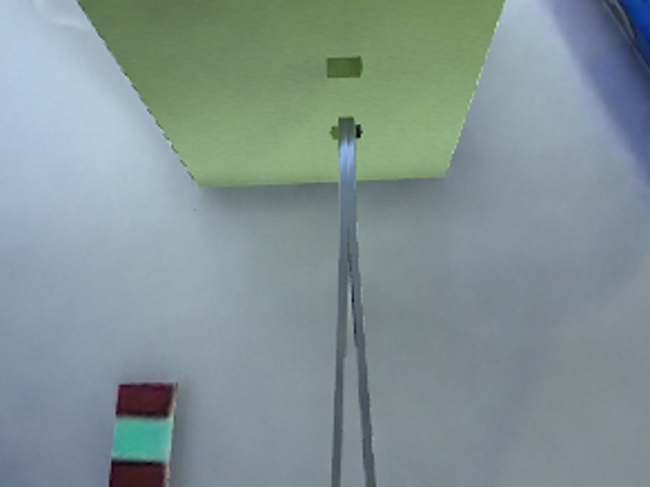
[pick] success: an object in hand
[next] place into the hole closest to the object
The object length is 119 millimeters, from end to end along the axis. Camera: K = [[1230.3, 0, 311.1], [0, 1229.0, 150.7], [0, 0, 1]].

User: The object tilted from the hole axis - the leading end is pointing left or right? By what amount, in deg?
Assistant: Right, 1°
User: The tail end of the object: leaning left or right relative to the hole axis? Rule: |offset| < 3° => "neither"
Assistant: neither
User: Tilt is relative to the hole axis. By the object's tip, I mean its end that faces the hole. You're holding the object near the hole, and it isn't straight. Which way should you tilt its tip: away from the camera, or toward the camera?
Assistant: toward
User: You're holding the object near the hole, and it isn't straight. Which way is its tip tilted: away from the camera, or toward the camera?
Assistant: away
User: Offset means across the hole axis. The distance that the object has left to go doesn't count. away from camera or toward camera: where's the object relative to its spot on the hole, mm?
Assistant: toward camera, 1.8 mm
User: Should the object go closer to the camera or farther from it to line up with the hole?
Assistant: Farther
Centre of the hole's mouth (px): (343, 67)
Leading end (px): (346, 120)
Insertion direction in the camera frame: [-0.04, -0.97, 0.22]
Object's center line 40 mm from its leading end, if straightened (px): (359, 422)
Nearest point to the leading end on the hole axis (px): (346, 123)
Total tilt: 8°
